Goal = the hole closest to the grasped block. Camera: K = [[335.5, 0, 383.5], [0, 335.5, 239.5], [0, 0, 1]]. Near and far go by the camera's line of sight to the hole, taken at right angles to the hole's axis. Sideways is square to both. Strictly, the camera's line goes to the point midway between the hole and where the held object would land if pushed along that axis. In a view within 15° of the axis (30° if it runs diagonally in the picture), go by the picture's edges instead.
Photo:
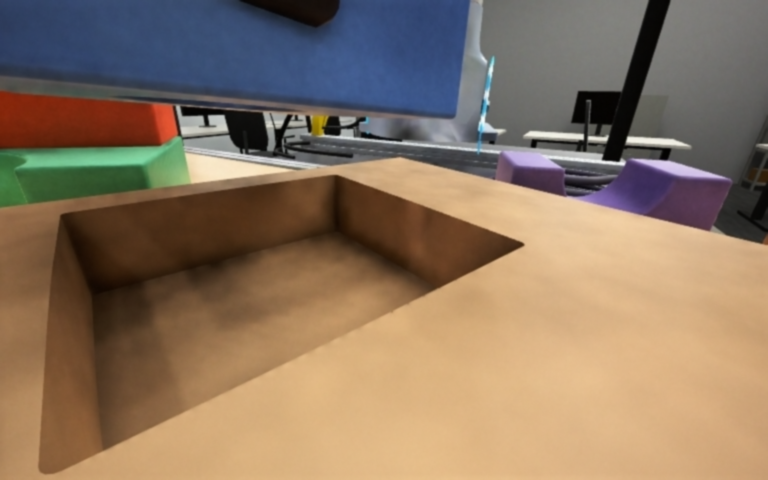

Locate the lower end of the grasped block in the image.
(218, 105)

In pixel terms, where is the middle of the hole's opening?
(282, 228)

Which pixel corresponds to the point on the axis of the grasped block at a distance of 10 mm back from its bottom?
(213, 55)

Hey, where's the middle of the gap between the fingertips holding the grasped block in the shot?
(201, 82)

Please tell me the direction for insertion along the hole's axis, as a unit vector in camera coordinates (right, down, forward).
[-0.03, 0.91, 0.41]

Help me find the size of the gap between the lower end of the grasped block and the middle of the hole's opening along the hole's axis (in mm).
24.9

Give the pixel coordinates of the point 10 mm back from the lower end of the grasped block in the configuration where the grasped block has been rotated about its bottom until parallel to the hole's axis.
(210, 54)

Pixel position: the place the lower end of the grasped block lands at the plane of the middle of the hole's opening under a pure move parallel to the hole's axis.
(234, 210)

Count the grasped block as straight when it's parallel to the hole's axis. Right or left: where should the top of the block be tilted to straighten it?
left

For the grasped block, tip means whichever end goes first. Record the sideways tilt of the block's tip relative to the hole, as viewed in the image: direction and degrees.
Left, 3.5°

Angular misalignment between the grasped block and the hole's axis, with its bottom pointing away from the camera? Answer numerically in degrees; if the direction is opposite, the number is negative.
-4.6

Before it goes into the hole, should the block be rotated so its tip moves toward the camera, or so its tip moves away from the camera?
It should be rotated so its tip moves away from the camera.

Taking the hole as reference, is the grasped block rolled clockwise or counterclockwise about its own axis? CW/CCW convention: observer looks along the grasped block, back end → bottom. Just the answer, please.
Clockwise

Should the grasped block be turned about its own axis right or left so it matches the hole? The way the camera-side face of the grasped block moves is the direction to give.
Right

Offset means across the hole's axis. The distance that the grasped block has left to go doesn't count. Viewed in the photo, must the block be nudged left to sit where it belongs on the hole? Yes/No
No

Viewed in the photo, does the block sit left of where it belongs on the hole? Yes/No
Yes

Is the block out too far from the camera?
Yes

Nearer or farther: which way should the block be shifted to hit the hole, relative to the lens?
Nearer
